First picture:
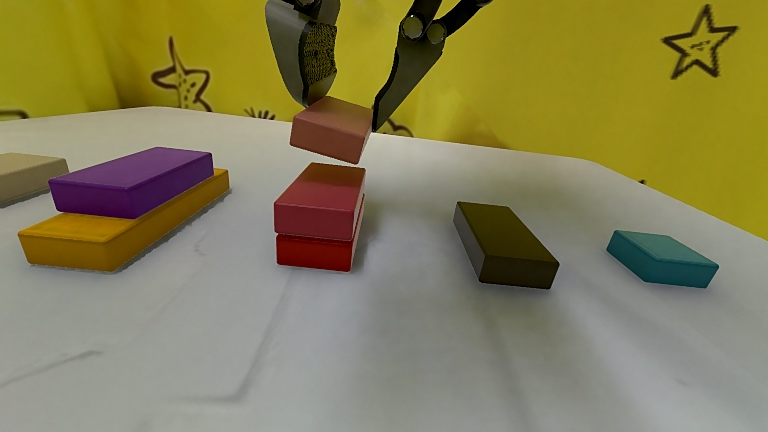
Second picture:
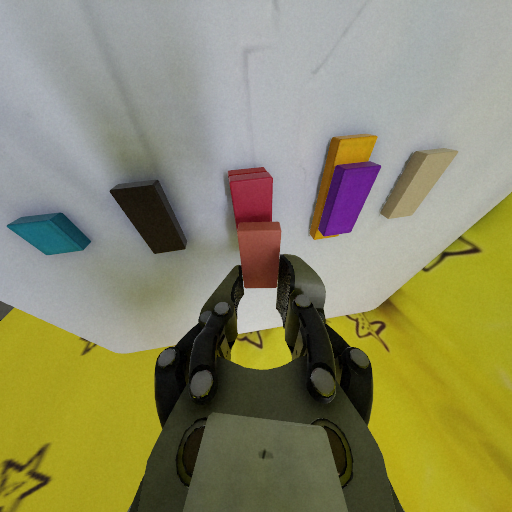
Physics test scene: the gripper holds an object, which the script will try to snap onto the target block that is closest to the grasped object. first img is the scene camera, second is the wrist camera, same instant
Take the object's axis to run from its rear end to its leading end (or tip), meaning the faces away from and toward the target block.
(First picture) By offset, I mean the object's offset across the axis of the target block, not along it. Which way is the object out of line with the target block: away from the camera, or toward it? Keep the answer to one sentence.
It is out of line away from the camera.

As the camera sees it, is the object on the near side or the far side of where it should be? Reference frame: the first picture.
the far side

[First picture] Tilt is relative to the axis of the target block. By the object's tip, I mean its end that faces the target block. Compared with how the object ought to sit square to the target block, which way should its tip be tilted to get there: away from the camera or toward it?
Toward it

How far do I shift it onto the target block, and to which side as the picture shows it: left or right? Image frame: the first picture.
3.0 mm to the left

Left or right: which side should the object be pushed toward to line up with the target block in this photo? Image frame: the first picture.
left

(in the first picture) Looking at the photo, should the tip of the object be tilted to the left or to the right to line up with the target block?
To the right.
